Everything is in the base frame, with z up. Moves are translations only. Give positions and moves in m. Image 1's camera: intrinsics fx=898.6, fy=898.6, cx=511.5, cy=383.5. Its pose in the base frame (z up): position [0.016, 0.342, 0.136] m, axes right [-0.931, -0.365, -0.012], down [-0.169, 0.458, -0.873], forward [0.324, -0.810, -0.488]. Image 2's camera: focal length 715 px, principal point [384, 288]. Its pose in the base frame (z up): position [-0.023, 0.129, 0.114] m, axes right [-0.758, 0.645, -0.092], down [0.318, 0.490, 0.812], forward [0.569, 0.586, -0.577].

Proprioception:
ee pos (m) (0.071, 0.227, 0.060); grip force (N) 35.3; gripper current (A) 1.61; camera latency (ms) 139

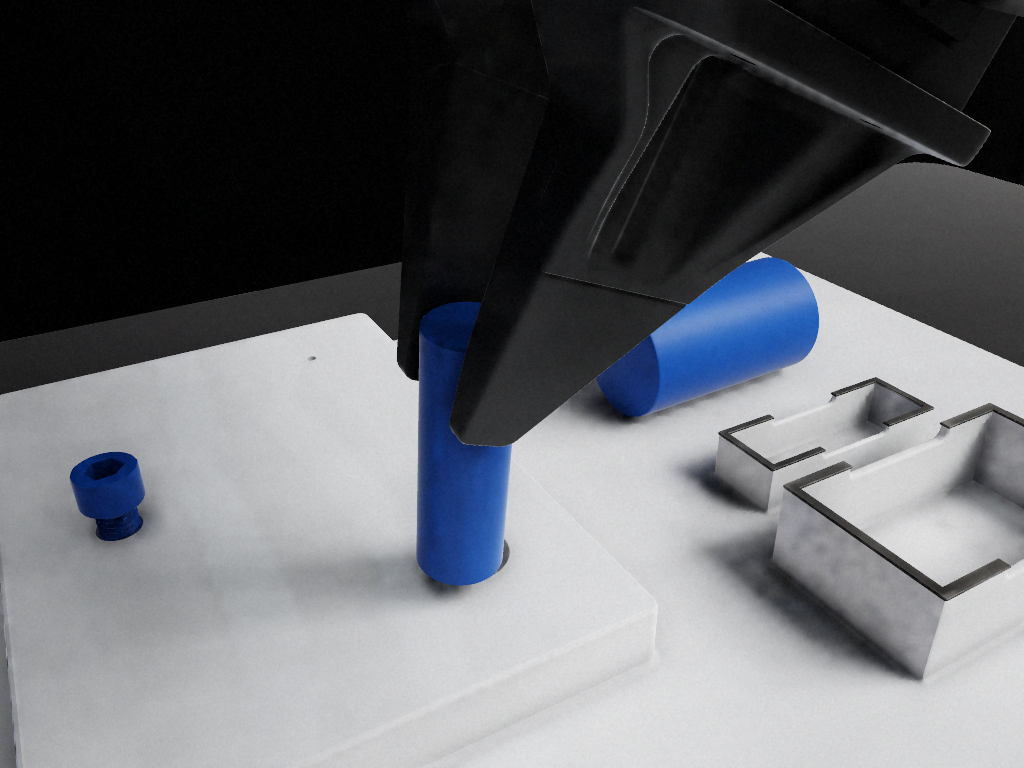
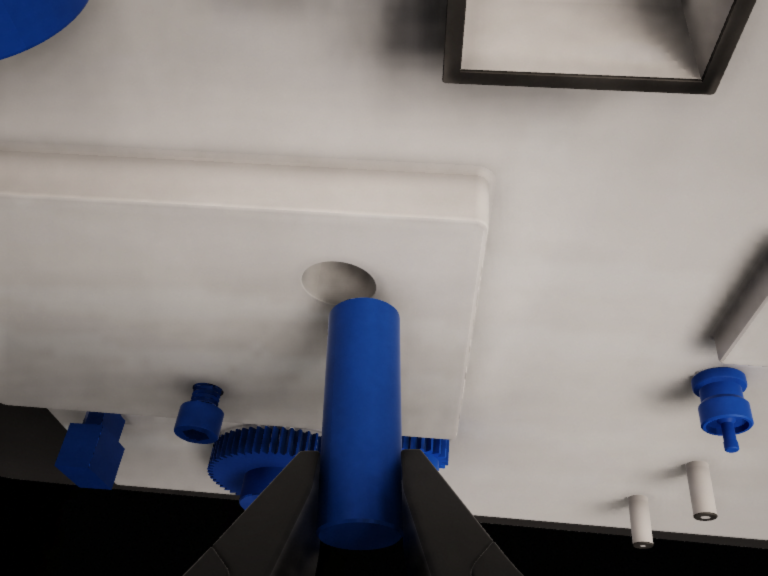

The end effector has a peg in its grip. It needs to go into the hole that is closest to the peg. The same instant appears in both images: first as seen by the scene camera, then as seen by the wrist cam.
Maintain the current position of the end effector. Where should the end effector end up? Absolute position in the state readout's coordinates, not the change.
(0.071, 0.227, 0.060)
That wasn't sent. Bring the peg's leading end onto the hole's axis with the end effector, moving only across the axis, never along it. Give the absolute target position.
(0.073, 0.220, 0.060)
